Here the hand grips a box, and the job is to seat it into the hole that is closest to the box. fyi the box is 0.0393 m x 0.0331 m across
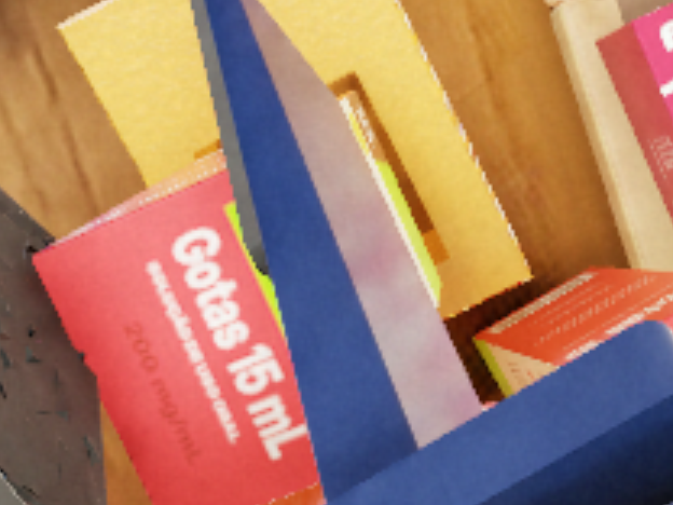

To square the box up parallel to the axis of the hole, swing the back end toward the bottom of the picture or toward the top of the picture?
Down

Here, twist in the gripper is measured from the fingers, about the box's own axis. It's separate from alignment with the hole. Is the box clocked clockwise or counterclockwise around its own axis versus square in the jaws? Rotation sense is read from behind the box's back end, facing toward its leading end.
Clockwise

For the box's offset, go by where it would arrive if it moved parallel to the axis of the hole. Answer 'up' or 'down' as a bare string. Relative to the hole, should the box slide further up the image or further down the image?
up

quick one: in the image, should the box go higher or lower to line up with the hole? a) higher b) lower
a

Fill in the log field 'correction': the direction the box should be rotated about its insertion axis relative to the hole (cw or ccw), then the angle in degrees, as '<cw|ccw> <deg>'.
ccw 3

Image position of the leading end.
(317, 222)

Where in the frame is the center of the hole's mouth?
(322, 206)

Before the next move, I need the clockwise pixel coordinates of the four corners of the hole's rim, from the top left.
(191, 153), (354, 69), (451, 258), (292, 335)

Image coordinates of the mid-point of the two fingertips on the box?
(135, 139)

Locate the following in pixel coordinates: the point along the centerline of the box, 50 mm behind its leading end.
(272, 283)

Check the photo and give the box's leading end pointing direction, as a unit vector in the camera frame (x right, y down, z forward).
[0.11, -0.20, 0.97]

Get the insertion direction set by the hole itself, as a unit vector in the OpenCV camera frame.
[0.00, -0.29, 0.96]

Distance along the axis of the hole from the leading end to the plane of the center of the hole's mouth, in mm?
Hard to tell when looking along the axis: probably 0 to 23 mm. A look from the side would settle it.

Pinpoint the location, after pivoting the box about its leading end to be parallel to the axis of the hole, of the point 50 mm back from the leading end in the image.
(308, 311)

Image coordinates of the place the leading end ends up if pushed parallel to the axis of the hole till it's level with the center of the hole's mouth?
(318, 214)
